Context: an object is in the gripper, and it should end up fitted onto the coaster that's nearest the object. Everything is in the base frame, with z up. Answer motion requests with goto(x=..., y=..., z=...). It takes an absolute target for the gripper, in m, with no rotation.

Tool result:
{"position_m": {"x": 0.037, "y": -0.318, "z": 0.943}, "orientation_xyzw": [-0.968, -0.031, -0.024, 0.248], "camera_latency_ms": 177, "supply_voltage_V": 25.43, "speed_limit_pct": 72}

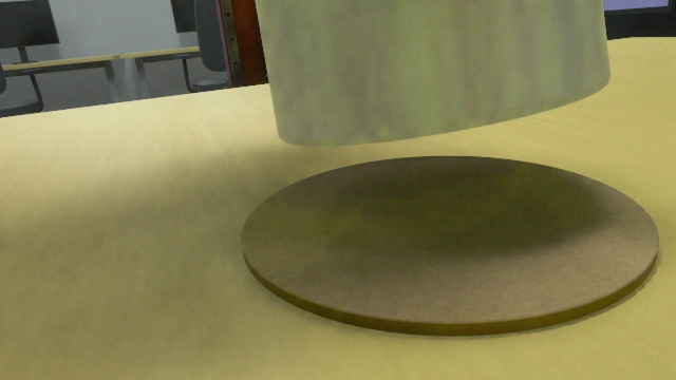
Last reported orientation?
[-0.968, -0.031, -0.024, 0.248]

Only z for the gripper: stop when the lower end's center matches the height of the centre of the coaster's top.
goto(x=0.037, y=-0.318, z=0.920)
